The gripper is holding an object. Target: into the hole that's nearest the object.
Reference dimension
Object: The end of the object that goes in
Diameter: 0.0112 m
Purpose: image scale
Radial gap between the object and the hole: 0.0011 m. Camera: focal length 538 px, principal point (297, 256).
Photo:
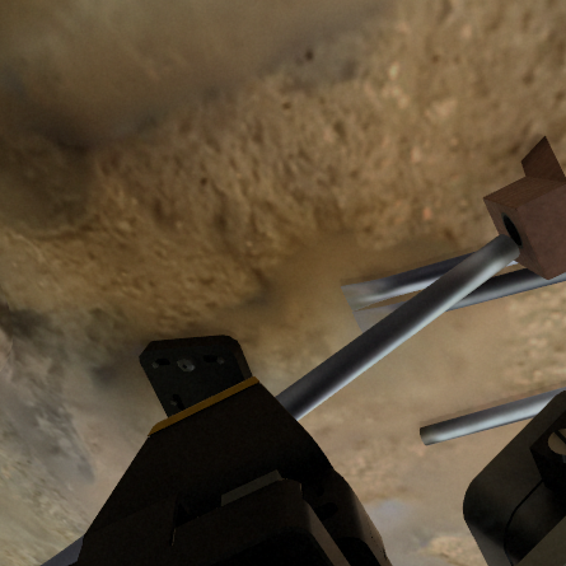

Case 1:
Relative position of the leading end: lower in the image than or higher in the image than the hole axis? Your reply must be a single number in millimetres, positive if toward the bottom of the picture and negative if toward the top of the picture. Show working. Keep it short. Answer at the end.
Leading end at (508, 246), hole at (512, 230)
Gap along the axis ≈ 4.2 mm
Pushed straight in, it lands at (518, 241)
Its miss has a component of 12.4 px toward the bottom of the picture
Scale that way ≈ 2.58 px/mm
Offset = 12.4 / 2.58 = 4.8 mm
=> 4.8
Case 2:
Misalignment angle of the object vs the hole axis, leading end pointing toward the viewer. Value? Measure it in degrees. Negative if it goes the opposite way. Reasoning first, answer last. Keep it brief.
If it were straight, the object would be seen about 78° from end-on
It's seen about 59° from end-on
Its tail end leans 78 - 59 = 19° toward the viewer, so its leading end points away from the viewer
=> -19
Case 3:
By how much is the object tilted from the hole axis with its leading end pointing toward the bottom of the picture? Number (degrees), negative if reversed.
-9
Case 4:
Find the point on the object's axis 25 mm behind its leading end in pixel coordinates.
(460, 281)
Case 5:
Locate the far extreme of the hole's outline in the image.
(508, 232)
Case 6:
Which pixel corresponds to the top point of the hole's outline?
(503, 215)
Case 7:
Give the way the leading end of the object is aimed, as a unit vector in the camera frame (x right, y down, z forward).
[0.81, -0.54, 0.22]
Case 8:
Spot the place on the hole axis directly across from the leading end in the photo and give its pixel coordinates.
(502, 235)
